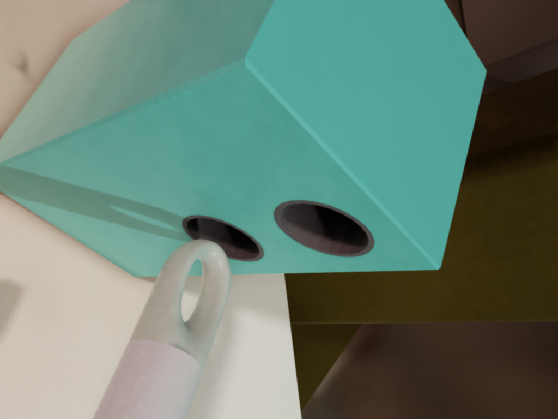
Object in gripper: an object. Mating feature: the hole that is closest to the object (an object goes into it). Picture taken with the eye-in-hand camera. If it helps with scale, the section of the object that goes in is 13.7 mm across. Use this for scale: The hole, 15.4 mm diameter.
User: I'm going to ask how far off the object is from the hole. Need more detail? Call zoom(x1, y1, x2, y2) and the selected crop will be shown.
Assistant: zoom(80, 139, 360, 419)
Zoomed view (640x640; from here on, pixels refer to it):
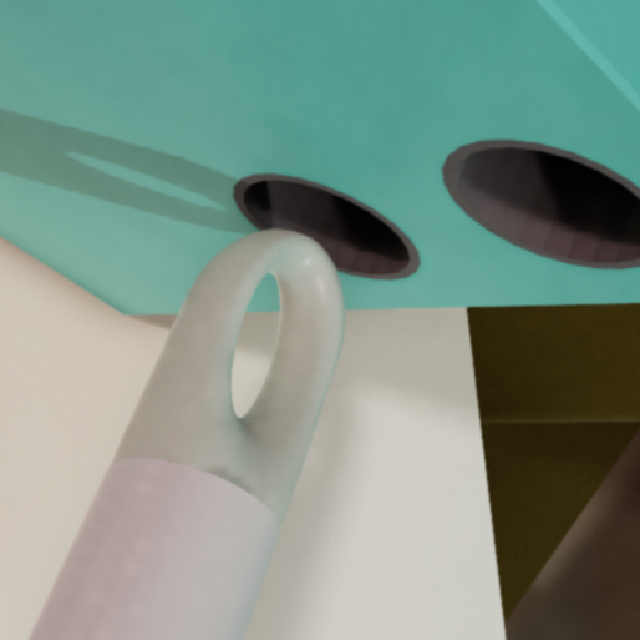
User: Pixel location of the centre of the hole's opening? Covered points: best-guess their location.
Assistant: x=326, y=229
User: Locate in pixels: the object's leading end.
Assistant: x=297, y=242
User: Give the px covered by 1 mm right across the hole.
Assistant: 11.6
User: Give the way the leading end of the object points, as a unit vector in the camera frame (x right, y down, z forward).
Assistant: [0.23, -0.74, 0.63]
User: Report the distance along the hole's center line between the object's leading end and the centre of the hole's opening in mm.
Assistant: 2.0 mm
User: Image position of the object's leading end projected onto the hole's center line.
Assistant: x=317, y=249
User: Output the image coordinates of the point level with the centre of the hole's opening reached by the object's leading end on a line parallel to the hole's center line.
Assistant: x=306, y=223
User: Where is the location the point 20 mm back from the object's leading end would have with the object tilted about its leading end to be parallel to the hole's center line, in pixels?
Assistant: x=198, y=460
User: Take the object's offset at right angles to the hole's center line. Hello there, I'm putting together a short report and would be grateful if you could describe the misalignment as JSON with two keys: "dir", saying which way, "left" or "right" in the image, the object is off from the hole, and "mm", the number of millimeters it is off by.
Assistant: {"dir": "left", "mm": 1.8}
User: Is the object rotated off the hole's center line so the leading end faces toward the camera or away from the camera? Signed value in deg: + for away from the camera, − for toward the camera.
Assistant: 12
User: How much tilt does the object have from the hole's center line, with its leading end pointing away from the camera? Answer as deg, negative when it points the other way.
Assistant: 12
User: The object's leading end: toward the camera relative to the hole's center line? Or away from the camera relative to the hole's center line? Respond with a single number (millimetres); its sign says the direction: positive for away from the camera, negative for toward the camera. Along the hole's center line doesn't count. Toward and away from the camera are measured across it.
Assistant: 0.5
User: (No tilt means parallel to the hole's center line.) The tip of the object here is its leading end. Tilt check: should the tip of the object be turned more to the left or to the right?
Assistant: right
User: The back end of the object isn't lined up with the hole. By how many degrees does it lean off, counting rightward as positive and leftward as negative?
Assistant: +2°
